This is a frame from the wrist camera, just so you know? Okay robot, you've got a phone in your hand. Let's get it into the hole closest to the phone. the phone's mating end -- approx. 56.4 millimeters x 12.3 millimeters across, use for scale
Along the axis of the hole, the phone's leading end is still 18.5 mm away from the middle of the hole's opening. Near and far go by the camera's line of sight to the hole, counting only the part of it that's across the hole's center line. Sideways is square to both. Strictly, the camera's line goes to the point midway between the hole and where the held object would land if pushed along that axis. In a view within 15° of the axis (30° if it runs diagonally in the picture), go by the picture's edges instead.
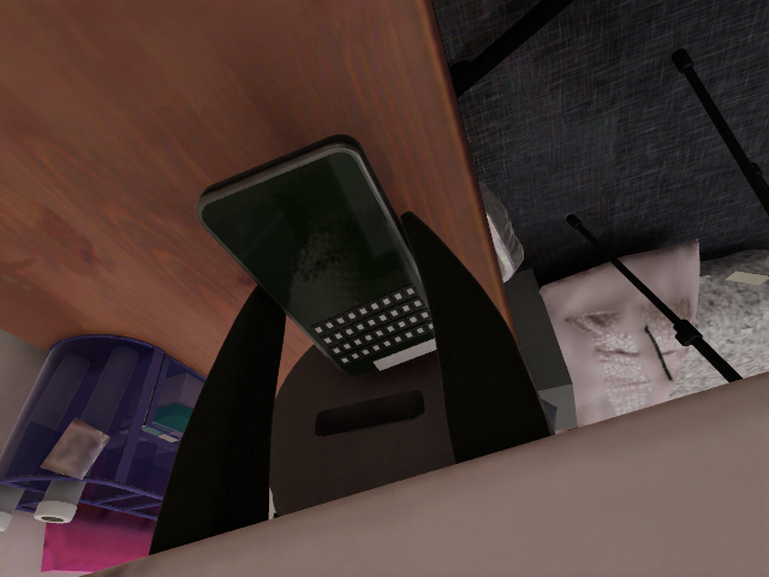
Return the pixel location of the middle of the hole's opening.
(367, 413)

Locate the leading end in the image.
(402, 354)

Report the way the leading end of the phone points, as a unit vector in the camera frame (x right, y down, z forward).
[0.46, 0.67, 0.58]

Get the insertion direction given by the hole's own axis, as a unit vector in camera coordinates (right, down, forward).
[0.38, 0.56, 0.74]

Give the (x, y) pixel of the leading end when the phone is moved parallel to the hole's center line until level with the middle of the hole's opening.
(415, 371)

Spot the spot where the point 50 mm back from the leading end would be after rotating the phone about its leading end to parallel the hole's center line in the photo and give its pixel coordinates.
(356, 294)

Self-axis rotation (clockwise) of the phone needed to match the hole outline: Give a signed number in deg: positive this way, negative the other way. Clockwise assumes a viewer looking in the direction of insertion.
+6

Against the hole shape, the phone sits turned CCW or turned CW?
CCW

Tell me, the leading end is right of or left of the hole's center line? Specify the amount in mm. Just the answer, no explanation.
Right, 31.0 mm

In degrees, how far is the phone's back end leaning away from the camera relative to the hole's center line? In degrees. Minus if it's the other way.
+11

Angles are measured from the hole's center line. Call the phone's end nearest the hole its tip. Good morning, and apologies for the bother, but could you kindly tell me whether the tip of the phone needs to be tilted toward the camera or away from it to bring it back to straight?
Away
